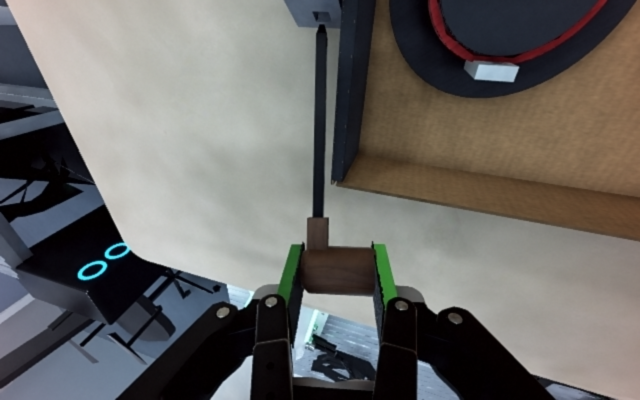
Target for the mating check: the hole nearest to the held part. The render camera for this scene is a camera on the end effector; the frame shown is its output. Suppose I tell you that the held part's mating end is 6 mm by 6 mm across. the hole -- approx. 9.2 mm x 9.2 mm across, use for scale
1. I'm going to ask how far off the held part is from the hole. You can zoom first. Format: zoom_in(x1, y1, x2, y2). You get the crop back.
zoom_in(270, 0, 370, 100)
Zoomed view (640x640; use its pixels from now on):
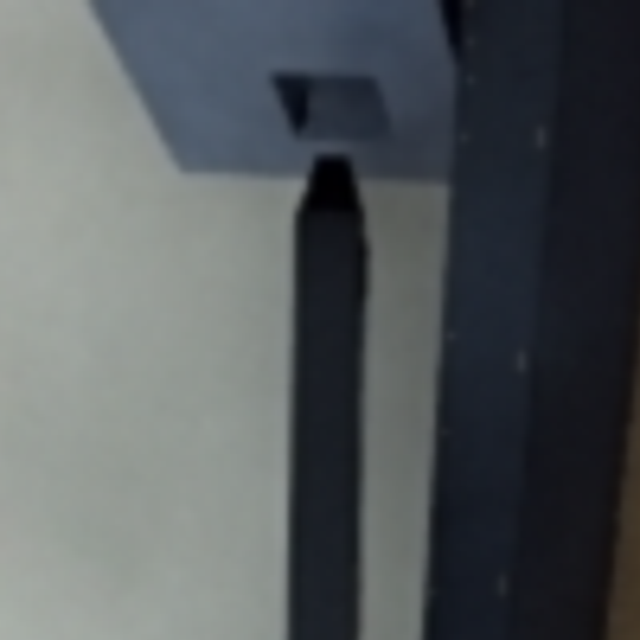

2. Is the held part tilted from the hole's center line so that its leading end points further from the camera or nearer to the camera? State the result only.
Further

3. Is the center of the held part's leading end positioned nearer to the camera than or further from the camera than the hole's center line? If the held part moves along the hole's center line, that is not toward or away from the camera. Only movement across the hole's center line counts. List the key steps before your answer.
Leading end at [333, 163], hole at [334, 109]
Gap along the axis ≈ 3.0 mm
Pushed straight in, it lands at [339, 128]
Its miss has a component of 17.4 px further from the camera
Scale that way ≈ 6.85 px/mm
Offset = 17.4 / 6.85 = 2.5 mm
=> Further

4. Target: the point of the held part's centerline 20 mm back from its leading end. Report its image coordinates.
[328, 393]

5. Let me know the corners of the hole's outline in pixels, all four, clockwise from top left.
[268, 72], [375, 75], [398, 143], [296, 140]

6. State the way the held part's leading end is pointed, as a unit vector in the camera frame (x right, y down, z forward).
[0.02, -1.00, 0.01]
